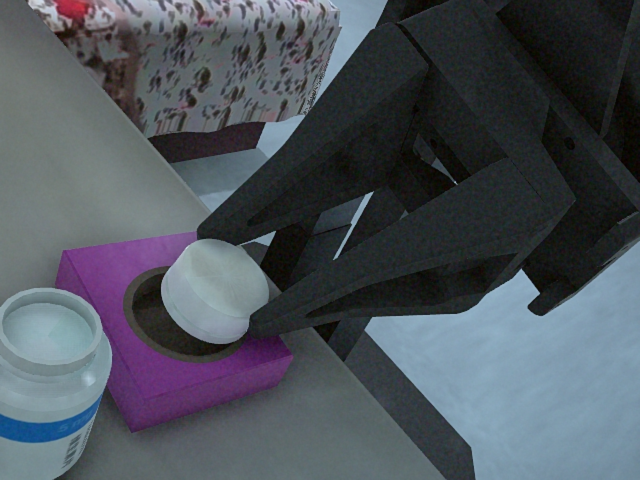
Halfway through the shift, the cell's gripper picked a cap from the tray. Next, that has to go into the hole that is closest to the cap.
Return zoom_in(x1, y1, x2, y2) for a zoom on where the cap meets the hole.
zoom_in(90, 170, 340, 420)
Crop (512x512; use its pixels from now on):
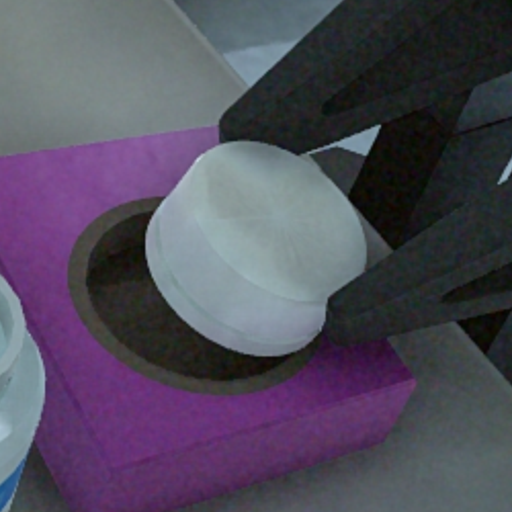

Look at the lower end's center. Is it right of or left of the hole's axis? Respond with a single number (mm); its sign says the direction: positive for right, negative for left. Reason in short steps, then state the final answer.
Lower end at [238, 270], hole at [200, 290]
Gap along the axis ≈ 2.9 mm
Pushed straight in, it lands at [232, 284]
Its miss has a component of 28.0 px right
Scale that way ≈ 7.41 px/mm
Offset = 28.0 / 7.41 = 3.8 mm
=> +3.8

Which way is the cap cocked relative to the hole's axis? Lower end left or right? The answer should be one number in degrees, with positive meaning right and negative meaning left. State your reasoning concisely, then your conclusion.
Lower end at [238, 270]
10 mm back along its center line: [274, 226]
If it were straight, that would be at [260, 219]
The difference has a component of 15.6 px right
At about 7.61 px/mm, that's 15.6 / 7.61 = 2.0 mm
Its tail end leans asin(2.0 / 10) = 12° that way, so its lower end points left
=> -12

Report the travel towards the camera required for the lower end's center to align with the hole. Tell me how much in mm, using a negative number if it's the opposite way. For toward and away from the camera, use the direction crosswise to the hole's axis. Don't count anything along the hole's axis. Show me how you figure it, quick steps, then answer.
Lower end at [238, 270], hole at [200, 290]
Gap along the axis ≈ 2.9 mm
Pushed straight in, it lands at [232, 284]
Its miss has a component of 17.7 px away from the camera
Scale that way ≈ 5.24 px/mm
Offset = 17.7 / 5.24 = 3.4 mm
=> +3.4

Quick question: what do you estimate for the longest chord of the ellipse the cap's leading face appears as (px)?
202 px

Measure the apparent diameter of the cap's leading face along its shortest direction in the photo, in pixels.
139 px

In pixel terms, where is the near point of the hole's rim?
[166, 369]

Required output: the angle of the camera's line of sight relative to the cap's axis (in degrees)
47 degrees

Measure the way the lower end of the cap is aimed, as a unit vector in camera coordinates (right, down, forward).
[-0.55, 0.62, 0.56]

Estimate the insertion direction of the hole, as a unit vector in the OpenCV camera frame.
[-0.37, 0.72, 0.59]

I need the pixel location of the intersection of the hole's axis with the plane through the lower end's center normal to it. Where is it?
[205, 276]
